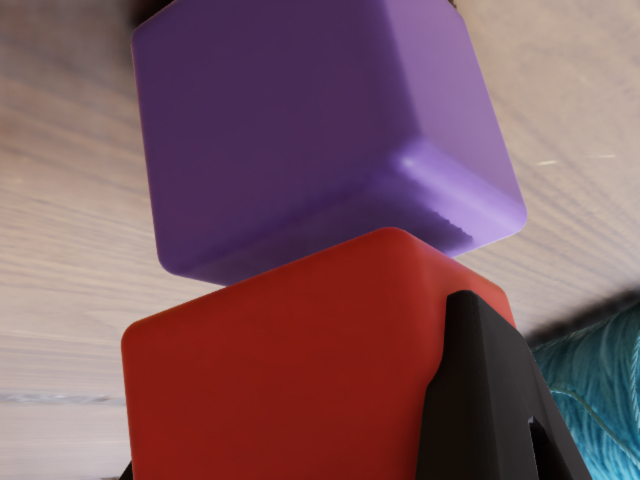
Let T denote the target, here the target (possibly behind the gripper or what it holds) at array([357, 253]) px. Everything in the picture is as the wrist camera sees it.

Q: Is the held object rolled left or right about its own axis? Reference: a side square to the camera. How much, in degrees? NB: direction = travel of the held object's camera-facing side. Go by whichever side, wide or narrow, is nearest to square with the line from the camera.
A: Left, 26°
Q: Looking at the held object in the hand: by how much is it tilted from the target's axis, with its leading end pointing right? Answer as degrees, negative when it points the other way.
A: +1
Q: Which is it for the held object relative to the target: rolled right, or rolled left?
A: Right
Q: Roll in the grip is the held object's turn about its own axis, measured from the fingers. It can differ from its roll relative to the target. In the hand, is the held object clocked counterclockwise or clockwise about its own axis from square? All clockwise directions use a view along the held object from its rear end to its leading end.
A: Clockwise
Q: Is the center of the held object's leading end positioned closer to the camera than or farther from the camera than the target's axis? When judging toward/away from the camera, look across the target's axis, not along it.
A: Closer
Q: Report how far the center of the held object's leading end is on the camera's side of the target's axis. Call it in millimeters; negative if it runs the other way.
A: +1
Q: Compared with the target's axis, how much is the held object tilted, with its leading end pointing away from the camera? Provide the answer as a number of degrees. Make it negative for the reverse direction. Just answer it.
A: 0
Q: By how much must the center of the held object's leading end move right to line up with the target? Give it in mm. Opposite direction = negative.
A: +6
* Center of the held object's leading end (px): (324, 300)
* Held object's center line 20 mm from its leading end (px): (353, 445)
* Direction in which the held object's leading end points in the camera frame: [-0.19, -0.92, 0.35]
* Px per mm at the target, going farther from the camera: 2.3
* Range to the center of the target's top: 10.7 cm
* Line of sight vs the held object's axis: 74°
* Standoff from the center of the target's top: 6 mm
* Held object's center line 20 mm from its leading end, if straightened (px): (355, 444)
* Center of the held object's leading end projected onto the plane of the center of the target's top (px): (316, 259)
